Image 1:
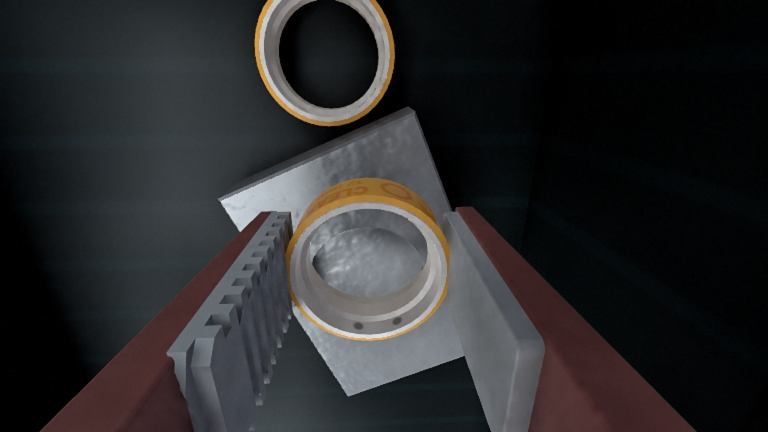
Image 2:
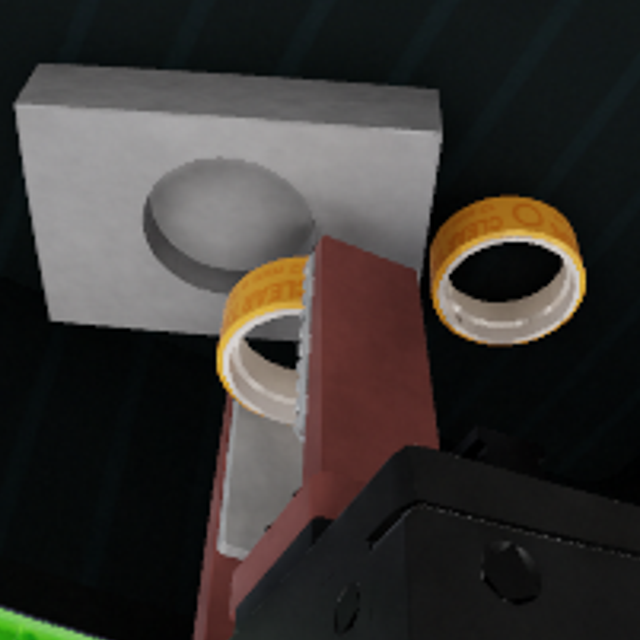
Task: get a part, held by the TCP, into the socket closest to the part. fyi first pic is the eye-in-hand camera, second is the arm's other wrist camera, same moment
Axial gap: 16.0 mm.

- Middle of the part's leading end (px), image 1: [369, 246]
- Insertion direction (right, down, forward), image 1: [-0.05, -0.38, 0.92]
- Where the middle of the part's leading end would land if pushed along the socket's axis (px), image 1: [368, 219]
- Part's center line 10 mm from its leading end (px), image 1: [369, 267]
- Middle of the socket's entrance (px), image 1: [367, 280]
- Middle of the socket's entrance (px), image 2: [228, 230]
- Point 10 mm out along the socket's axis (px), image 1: [367, 300]
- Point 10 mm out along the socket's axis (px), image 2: [221, 262]
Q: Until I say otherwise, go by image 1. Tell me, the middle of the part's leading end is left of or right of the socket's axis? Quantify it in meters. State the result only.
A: 0.0004 m right
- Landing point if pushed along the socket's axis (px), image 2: [315, 267]
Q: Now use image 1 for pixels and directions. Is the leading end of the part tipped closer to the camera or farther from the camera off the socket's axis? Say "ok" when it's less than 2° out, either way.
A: ok
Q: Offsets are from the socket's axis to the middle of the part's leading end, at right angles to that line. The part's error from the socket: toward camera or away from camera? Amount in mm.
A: Toward camera, 20.1 mm.
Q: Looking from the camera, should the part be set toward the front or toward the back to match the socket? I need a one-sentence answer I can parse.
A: It should be set toward the back.
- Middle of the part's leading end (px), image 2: [311, 321]
